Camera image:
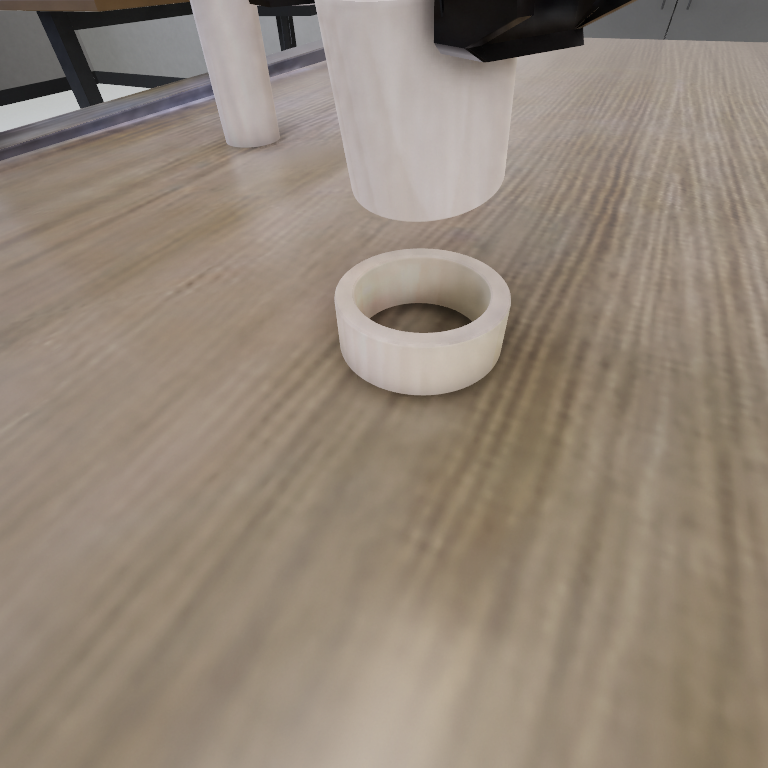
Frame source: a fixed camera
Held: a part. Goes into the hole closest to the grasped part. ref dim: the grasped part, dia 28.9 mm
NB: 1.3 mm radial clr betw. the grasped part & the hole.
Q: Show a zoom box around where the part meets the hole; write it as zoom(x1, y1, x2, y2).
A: zoom(180, 0, 640, 460)
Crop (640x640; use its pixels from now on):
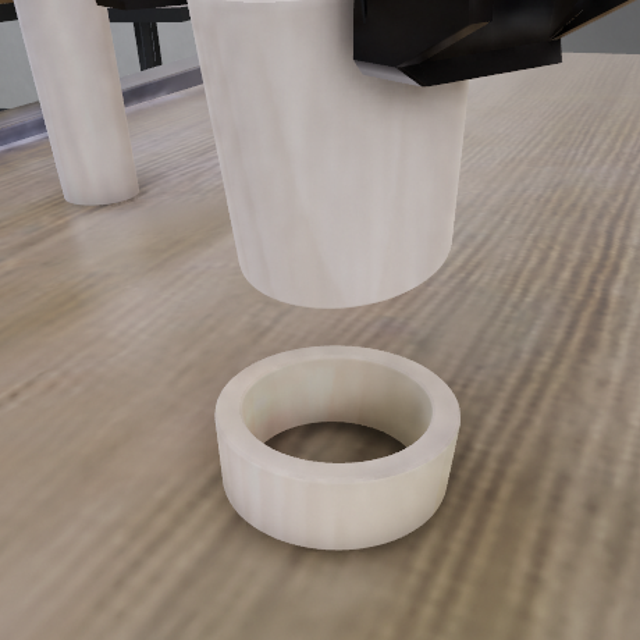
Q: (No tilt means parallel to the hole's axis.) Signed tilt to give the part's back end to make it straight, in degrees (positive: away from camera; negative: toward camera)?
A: +10.8°
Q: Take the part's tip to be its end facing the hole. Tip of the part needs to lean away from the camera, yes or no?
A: No
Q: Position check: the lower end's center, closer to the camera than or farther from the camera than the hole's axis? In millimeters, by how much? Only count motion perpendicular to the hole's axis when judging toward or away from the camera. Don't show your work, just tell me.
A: closer, 1 mm
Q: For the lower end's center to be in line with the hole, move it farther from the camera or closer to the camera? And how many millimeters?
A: farther, 1 mm
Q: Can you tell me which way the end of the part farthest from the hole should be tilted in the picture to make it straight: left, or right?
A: Right
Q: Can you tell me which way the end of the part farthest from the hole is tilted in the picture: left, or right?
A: Left
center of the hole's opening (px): [336, 402]
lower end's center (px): [342, 245]
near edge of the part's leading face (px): [342, 309]
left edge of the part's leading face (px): [240, 253]
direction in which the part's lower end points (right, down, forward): [0.12, 0.57, 0.82]
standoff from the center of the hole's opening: 25 mm
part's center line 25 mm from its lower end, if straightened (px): [353, 0]
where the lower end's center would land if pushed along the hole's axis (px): [336, 404]
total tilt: 11.8°
